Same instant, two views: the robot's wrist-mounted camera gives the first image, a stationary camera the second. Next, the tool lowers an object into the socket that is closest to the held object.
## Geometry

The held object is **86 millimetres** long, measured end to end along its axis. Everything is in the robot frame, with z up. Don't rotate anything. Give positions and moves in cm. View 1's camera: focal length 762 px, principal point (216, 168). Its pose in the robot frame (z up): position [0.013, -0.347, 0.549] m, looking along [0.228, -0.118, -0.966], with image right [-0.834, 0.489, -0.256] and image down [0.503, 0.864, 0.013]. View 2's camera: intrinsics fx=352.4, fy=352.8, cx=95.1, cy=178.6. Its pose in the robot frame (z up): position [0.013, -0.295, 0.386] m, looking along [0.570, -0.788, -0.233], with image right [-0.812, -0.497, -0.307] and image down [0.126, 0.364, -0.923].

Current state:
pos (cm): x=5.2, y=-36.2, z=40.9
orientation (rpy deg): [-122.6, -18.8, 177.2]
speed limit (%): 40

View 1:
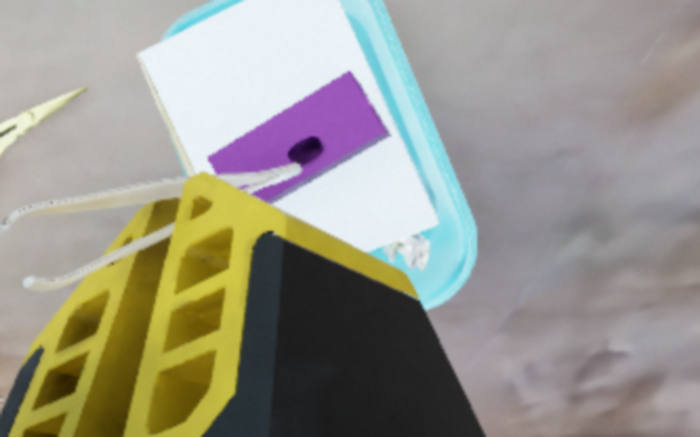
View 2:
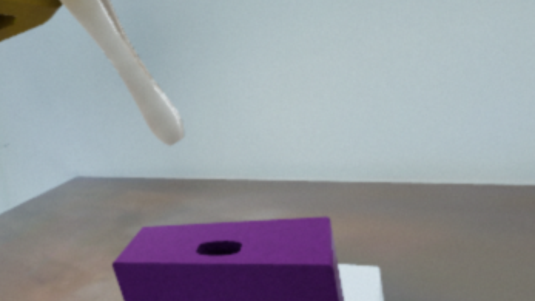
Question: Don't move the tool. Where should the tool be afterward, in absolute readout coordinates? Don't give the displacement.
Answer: x=5.2, y=-36.2, z=40.9
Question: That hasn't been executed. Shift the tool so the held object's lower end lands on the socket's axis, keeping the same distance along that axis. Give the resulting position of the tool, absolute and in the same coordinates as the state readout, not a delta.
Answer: x=5.1, y=-36.7, z=40.9
